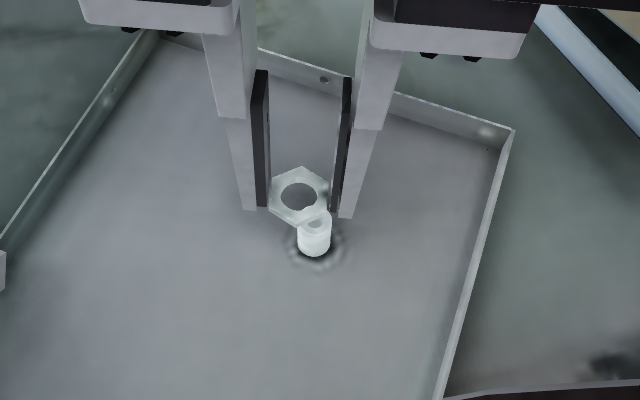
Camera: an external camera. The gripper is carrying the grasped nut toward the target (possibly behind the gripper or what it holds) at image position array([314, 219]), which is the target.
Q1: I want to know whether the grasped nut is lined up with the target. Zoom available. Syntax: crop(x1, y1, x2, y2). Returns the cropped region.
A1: crop(240, 160, 340, 260)
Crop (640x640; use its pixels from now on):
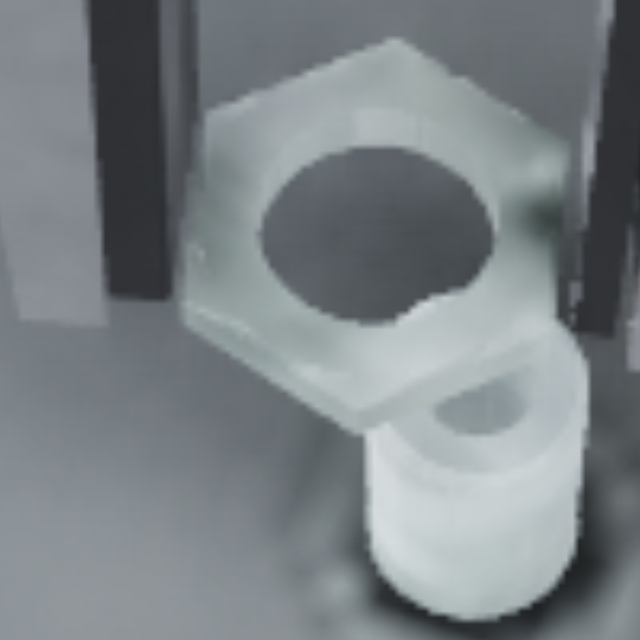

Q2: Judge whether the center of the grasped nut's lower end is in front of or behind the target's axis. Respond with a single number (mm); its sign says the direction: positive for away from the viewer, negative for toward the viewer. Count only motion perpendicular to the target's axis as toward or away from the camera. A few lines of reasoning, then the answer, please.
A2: Lower end at (377, 250), target at (478, 382)
Gap along the axis ≈ 9.4 mm
Pushed straight on, it lands at (378, 338)
Its miss has a component of 43.2 px away from the viewer
Scale that way ≈ 18.24 px/mm
Offset = 43.2 / 18.24 = 2.4 mm
Answer: 2.4

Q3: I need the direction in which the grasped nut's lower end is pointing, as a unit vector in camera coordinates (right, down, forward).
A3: [-0.03, 0.46, 0.89]

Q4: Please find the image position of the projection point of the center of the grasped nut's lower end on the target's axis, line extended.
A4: (481, 296)
